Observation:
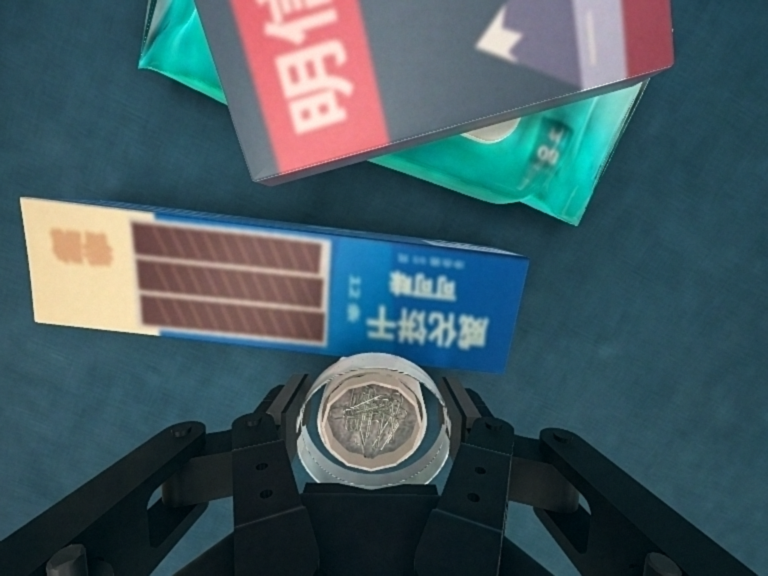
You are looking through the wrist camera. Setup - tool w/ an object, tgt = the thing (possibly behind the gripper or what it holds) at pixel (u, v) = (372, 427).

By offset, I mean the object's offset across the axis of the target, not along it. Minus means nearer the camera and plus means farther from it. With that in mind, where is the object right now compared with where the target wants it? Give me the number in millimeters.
-23.6 mm

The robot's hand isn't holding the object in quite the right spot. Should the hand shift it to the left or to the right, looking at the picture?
It should shift it to the left.

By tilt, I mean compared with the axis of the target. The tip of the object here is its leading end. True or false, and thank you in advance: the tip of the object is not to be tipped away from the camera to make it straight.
False

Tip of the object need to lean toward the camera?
No
